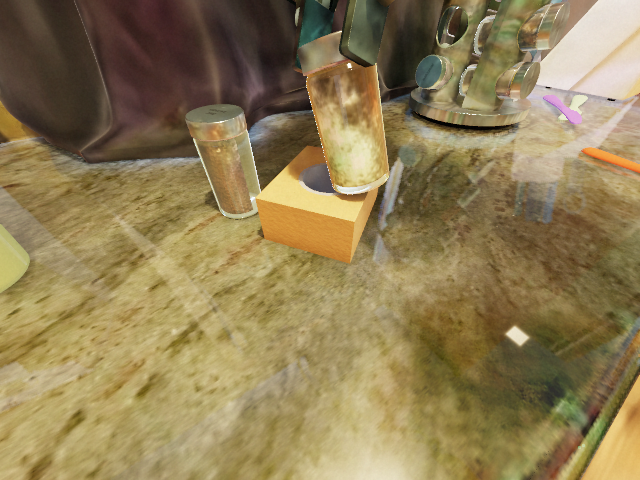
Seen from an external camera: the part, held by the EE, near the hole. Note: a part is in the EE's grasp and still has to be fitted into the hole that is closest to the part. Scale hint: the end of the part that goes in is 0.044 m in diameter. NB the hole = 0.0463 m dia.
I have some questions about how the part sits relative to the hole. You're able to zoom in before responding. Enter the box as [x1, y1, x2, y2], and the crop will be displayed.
[170, 20, 490, 340]
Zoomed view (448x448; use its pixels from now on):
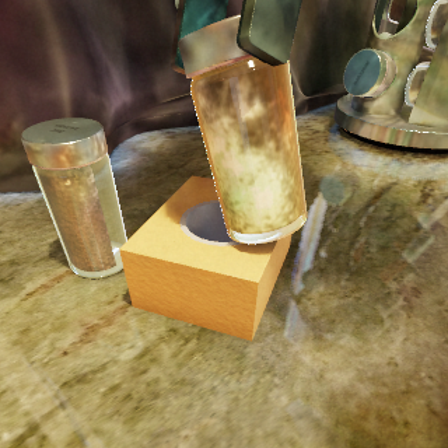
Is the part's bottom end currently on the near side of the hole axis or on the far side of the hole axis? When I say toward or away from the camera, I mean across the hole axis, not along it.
Near side
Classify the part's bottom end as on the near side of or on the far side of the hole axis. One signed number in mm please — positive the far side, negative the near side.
-15.8
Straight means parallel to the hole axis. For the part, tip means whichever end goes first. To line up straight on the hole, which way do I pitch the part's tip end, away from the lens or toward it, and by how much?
Away from the lens, 9°
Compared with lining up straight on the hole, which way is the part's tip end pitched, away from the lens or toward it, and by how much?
Toward the lens, 9°
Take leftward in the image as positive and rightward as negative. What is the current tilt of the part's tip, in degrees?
-16°
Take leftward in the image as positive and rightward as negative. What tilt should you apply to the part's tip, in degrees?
16°
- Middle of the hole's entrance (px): (223, 220)
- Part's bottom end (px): (267, 227)
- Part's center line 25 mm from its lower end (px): (258, 182)
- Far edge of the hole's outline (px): (226, 202)
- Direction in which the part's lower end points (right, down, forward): [0.27, 0.80, 0.54]
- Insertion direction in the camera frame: [0.01, 0.71, 0.70]
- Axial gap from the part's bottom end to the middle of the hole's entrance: 6.4 mm
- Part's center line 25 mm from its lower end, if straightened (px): (272, 184)
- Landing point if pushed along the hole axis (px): (265, 237)
